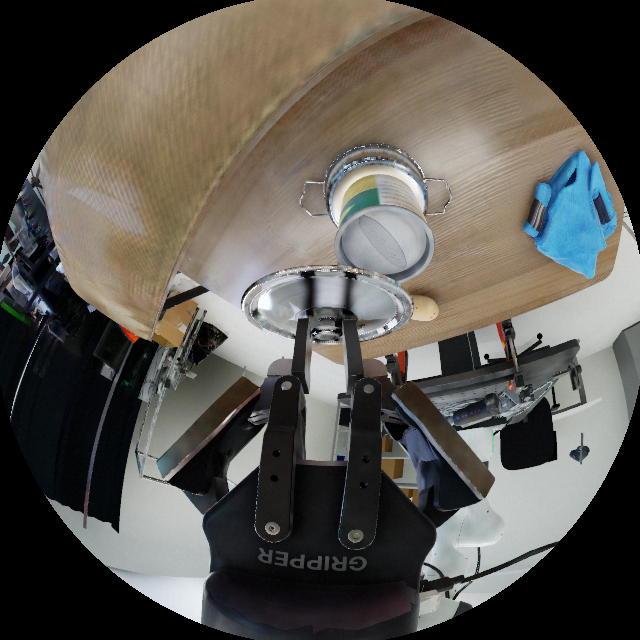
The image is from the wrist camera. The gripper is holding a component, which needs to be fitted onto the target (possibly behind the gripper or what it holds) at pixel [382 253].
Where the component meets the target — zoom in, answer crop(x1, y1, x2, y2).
crop(220, 120, 490, 390)
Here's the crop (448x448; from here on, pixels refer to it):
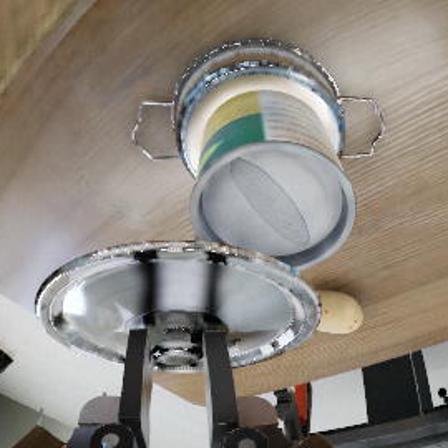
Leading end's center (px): (178, 321)
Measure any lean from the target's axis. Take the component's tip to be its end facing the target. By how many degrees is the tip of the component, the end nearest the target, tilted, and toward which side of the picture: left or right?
5° to the left
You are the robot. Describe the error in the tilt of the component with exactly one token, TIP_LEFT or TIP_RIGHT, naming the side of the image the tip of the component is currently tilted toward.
TIP_LEFT
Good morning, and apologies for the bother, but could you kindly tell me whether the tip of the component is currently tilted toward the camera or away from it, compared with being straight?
Toward
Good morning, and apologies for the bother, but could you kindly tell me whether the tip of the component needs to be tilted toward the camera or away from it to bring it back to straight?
Away
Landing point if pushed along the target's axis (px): (190, 241)
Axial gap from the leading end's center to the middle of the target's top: 41 mm
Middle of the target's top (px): (269, 221)
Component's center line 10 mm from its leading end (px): (177, 347)
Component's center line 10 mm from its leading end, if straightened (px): (174, 345)
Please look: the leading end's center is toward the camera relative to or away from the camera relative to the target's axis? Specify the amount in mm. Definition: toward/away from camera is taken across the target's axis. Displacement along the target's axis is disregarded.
Away, 13 mm
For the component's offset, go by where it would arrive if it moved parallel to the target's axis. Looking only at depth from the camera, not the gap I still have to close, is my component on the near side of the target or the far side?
It's on the far side.
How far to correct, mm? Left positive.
-32 mm
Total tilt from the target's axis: 12°
